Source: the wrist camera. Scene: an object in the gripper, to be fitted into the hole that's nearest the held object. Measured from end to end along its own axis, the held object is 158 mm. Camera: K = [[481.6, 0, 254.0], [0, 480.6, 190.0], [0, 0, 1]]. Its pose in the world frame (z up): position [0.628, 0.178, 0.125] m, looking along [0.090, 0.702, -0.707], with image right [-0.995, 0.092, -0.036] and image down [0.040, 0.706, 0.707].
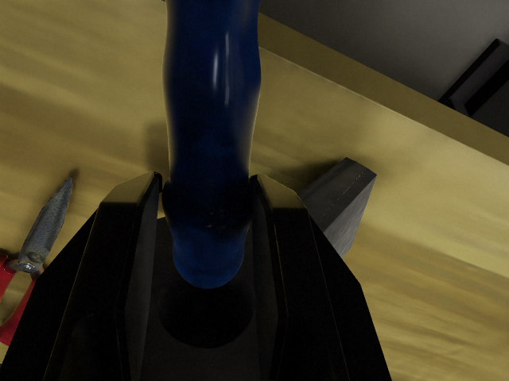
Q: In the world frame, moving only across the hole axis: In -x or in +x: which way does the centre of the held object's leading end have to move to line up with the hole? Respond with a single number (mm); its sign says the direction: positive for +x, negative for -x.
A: 0.0
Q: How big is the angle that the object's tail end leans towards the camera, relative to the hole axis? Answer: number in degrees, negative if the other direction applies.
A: -0.6
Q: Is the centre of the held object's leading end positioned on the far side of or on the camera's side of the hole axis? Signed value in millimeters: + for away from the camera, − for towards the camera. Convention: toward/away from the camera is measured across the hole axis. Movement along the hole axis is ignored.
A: 3.4
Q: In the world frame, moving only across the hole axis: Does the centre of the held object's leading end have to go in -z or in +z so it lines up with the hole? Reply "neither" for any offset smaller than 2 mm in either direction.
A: +z
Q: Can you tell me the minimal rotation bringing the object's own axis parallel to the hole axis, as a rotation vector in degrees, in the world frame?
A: [-1, 0, 0]
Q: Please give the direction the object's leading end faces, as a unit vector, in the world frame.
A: [0.17, 0.99, 0.01]
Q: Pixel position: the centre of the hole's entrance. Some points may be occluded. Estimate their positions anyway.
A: [206, 303]
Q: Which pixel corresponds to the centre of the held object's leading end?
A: [208, 267]
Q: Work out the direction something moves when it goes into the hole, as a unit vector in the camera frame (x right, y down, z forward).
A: [-0.08, 0.70, 0.71]
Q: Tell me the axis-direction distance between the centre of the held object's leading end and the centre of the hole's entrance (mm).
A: 12.6 mm
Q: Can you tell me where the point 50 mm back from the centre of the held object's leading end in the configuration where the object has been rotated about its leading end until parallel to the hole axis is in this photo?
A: [211, 120]
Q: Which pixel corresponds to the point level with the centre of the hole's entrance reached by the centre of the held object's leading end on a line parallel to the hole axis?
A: [207, 292]
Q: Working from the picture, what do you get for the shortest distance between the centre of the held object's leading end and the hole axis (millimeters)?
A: 3.4 mm
